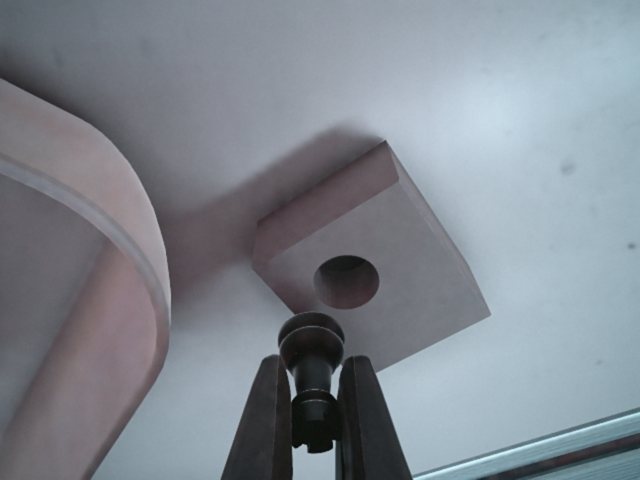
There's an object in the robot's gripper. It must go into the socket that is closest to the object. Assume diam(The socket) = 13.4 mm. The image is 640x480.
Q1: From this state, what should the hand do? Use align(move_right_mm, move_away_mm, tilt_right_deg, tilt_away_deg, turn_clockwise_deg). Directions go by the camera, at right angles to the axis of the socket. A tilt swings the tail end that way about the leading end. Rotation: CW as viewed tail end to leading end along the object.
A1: align(7.5, -5.4, -1, -3, 0)
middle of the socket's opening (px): (346, 283)
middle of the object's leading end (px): (311, 335)
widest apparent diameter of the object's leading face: 66 px
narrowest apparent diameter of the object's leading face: 48 px
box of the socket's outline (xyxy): [312, 255, 379, 309]
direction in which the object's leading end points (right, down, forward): [-0.04, -0.56, 0.83]

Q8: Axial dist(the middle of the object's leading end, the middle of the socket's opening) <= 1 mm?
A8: no
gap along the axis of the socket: 8.6 mm
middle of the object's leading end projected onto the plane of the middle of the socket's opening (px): (310, 307)
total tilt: 3 degrees
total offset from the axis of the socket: 9.2 mm
